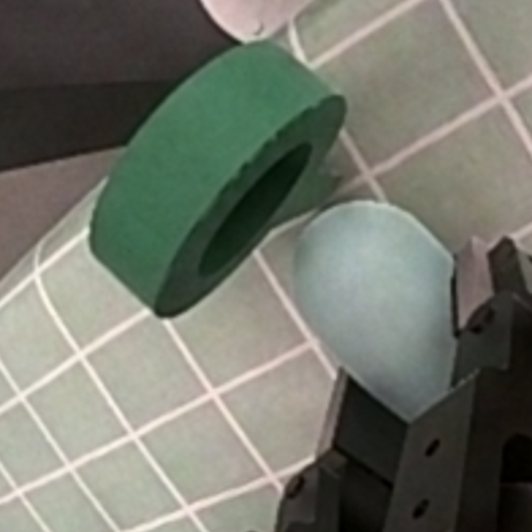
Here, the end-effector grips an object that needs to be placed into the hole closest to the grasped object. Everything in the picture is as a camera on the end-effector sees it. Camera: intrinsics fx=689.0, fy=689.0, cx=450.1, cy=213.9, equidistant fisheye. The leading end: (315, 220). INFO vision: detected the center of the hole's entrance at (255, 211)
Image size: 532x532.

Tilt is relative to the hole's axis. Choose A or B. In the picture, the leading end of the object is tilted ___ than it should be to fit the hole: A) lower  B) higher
B
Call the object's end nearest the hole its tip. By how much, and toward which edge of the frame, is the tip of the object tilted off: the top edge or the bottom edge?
9.0° toward the top edge
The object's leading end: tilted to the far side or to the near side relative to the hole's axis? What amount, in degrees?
4.3° to the far side
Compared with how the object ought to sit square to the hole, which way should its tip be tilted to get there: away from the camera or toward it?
Toward it
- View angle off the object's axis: 77.9°
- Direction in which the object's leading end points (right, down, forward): [-0.67, -0.74, 0.09]
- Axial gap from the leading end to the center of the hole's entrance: 11.0 mm
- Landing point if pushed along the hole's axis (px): (276, 187)
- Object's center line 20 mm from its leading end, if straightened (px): (388, 281)
